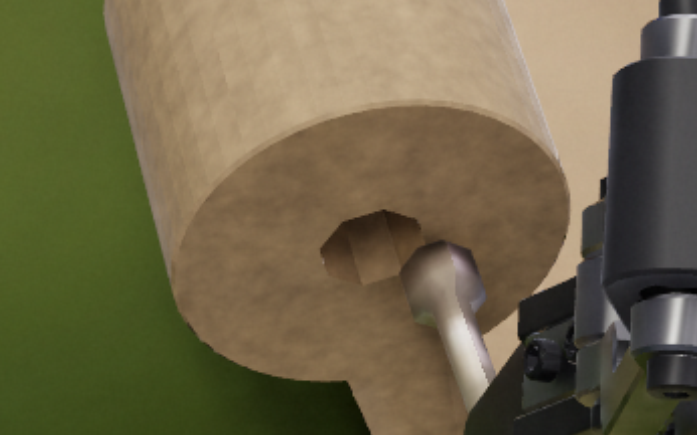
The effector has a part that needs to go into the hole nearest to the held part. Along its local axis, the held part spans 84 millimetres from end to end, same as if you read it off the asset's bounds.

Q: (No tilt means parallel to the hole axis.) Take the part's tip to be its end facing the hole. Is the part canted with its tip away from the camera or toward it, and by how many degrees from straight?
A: Tip away from the camera, 4°
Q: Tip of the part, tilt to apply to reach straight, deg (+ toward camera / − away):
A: 4°
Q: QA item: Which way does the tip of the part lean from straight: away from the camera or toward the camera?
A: The tip leans 4° away from the camera.
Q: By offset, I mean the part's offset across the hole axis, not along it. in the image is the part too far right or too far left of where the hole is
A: too far right
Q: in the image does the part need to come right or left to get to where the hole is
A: left
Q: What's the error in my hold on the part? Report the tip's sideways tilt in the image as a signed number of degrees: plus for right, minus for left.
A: -2°
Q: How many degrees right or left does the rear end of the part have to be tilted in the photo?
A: 2° left.
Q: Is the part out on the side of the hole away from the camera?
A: Yes
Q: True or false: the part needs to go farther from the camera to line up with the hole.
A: False
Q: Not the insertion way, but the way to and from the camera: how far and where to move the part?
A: 6 mm closer to the camera
